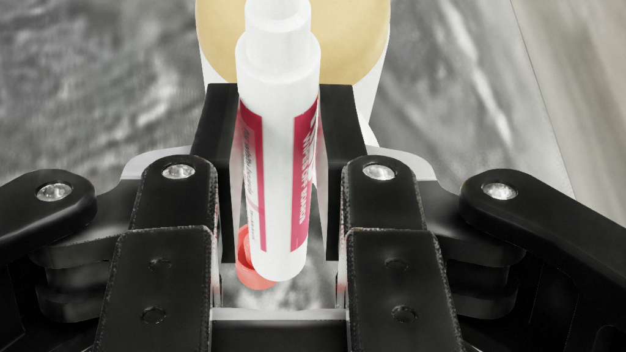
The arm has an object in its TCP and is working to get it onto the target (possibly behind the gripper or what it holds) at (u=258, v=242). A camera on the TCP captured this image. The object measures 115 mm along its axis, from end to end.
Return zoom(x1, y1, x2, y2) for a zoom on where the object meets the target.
zoom(230, 170, 370, 310)
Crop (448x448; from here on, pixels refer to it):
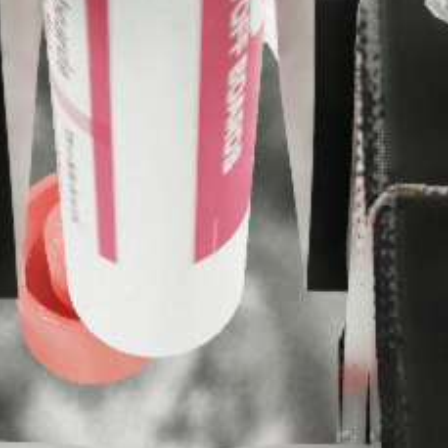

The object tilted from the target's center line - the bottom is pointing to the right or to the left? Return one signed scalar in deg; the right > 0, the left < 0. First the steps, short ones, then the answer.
Bottom at [155, 279]
30 mm back along its center line: [155, 123]
If it were straight, that would be at [158, 164]
The difference has a component of 1.3 px to the left
At about 11.82 px/mm, that's 1.3 / 11.82 = 0.1 mm
Its back end leans asin(0.1 / 30) = 0° that way
=> 0

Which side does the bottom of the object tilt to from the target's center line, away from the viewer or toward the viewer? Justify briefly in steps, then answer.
If it were straight, the object would be seen about 19° from end-on
It's seen about 26° from end-on
Its back end leans 26 - 19 = 7° away from the viewer, so its bottom points toward the viewer
=> toward

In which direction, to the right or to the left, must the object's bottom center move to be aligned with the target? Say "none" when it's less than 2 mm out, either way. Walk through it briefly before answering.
Bottom at [155, 279], target at [90, 231]
Gap along the axis ≈ 12.1 mm
Pushed straight on, it lands at [155, 317]
Its miss has a component of 62.5 px to the right
Scale that way ≈ 9.81 px/mm
Offset = 62.5 / 9.81 = 6.4 mm
=> left

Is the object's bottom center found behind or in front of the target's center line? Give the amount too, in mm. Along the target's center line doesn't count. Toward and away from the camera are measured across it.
in front, 9.5 mm

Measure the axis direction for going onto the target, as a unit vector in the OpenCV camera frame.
[-0.05, 0.43, 0.90]

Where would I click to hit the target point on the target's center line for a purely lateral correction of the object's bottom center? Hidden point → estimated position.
[88, 189]
